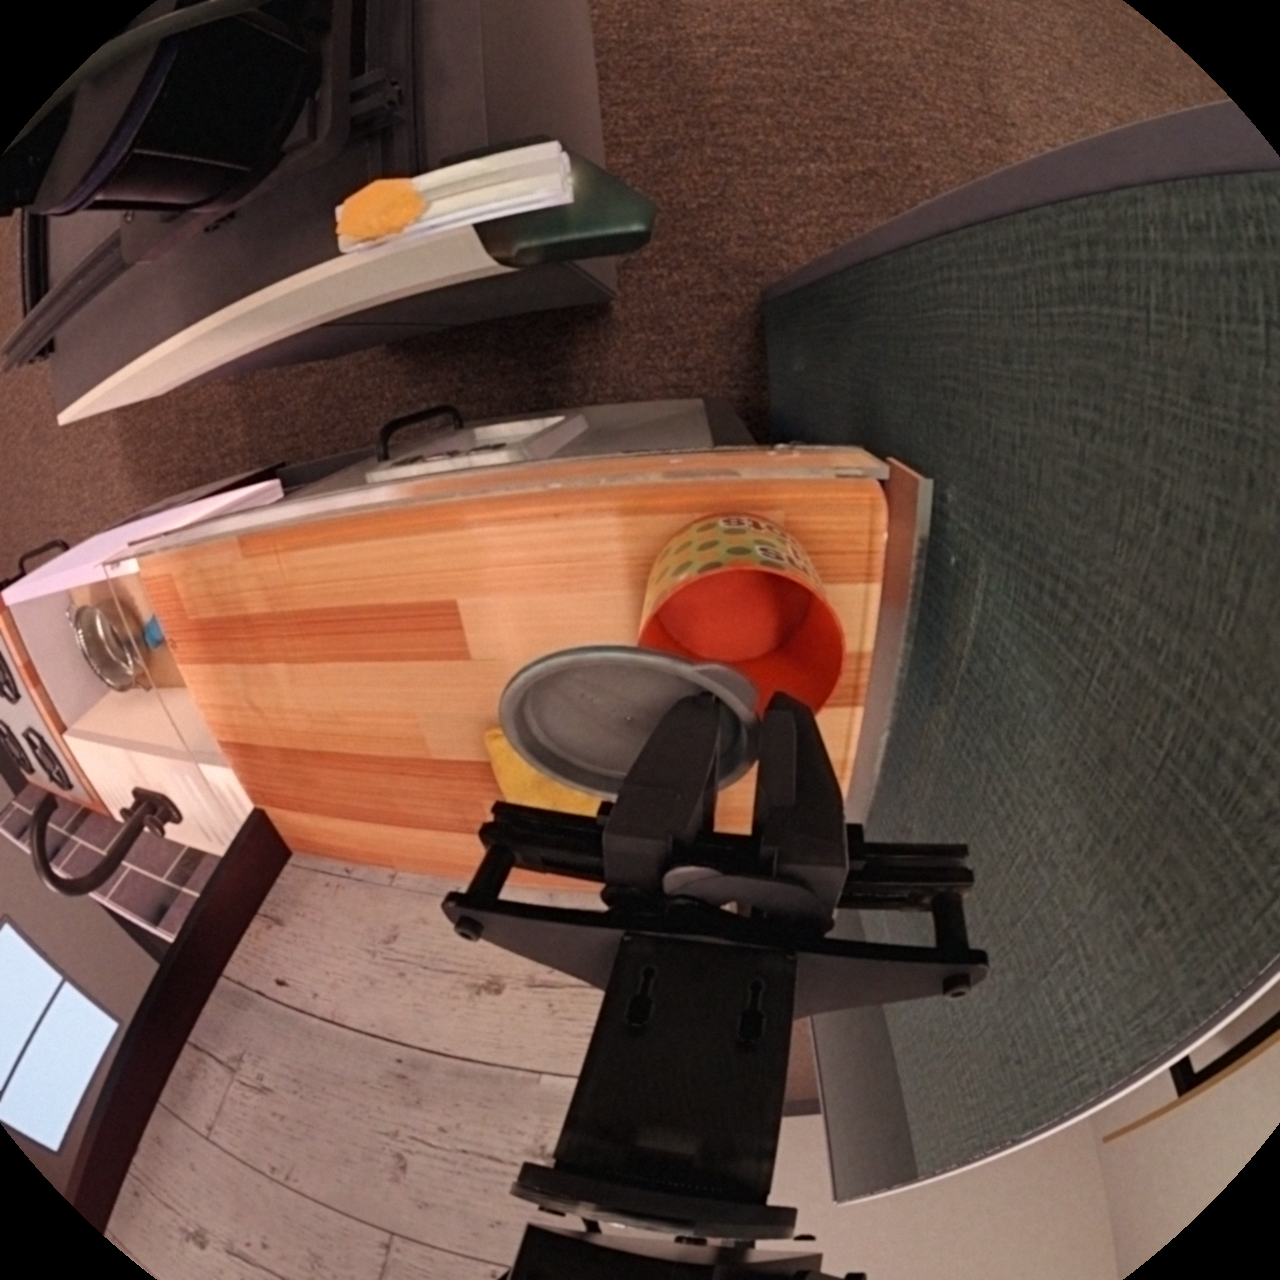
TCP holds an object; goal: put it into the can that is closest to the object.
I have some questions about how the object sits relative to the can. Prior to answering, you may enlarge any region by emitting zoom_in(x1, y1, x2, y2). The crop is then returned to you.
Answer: zoom_in(230, 370, 850, 990)
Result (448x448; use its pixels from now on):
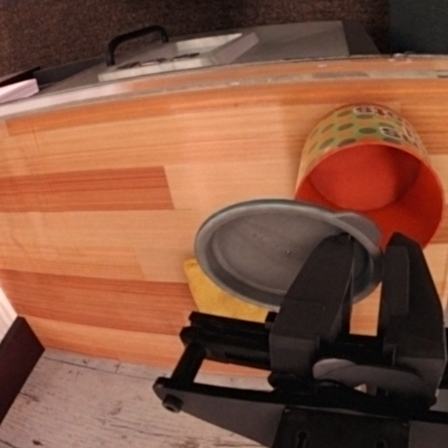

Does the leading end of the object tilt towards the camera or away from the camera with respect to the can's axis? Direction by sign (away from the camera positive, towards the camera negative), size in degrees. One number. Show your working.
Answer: If it were straight, the object would be seen about 39° from end-on
It's seen about 55° from end-on
Its rear end leans 55 - 39 = 16° away from the camera, so its leading end points towards the camera
=> -16

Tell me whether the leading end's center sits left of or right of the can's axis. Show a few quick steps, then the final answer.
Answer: Leading end at [290, 253], can at [370, 213]
Gap along the axis ≈ 29.0 mm
Pushed straight in, it lands at [297, 210]
Its miss has a component of 73.1 px left
Scale that way ≈ 2.43 px/mm
Offset = 73.1 / 2.43 = 30.1 mm
=> left

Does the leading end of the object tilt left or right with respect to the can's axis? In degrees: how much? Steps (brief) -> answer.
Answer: Leading end at [290, 253]
10 mm back along its center line: [286, 277]
If it were straight, that would be at [286, 271]
The difference has a component of 1.0 px left
At about 2.97 px/mm, that's 1.0 / 2.97 = 0.3 mm
Its rear end leans asin(0.3 / 10) = 2° that way, so its leading end points right
=> 2 degrees right
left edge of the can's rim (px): [295, 212]
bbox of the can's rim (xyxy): [295, 143, 442, 270]
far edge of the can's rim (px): [365, 270]
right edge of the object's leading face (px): [369, 257]
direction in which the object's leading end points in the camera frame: [0.11, -0.71, 0.69]
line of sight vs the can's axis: 32 degrees
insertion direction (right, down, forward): [0.09, -0.49, 0.87]
